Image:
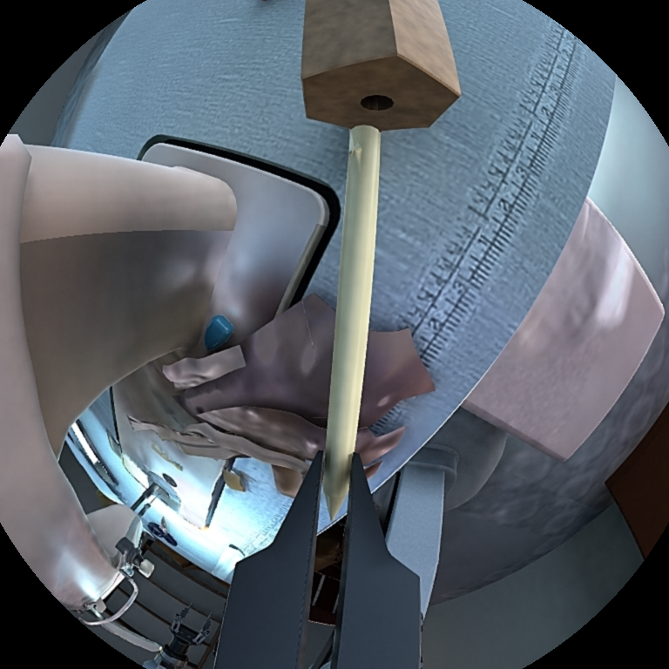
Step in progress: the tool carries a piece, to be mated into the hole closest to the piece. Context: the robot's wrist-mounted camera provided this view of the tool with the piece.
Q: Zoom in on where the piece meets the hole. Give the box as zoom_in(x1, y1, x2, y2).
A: zoom_in(260, 40, 440, 220)
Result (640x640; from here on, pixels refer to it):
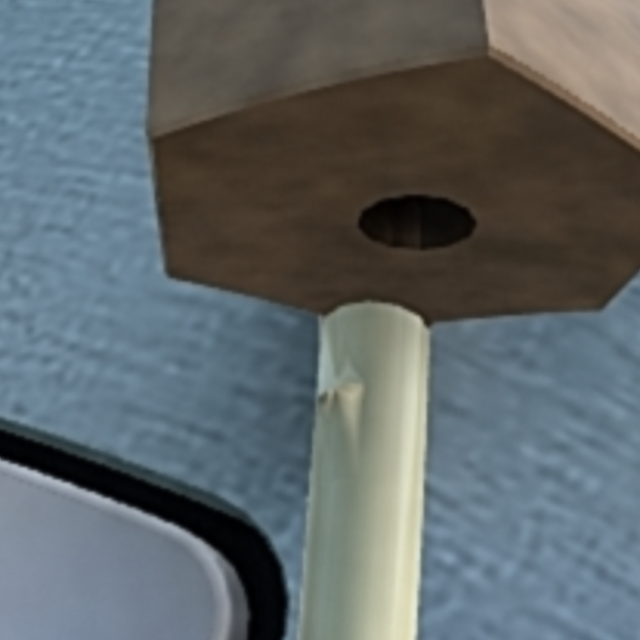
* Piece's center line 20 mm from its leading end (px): x=360, y=576
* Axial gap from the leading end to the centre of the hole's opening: 11 mm
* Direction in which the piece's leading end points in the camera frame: [0.08, -0.99, -0.15]
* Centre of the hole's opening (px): x=417, y=223
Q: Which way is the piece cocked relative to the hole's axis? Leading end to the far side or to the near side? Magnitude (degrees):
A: Far side, 10.3°
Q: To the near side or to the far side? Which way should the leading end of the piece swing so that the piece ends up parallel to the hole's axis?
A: Near side
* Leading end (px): x=375, y=331
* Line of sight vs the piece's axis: 54.8°
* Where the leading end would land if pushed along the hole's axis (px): x=370, y=209
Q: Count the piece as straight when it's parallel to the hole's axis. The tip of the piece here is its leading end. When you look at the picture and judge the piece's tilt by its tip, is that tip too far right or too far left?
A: The tip is too far right.
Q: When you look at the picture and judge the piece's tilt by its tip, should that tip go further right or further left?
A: The tip should go further left.
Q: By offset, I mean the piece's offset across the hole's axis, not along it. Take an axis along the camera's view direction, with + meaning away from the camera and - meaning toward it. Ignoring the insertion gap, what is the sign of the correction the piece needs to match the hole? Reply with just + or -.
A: +
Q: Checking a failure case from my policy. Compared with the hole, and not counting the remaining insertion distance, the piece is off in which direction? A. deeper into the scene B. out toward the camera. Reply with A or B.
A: B
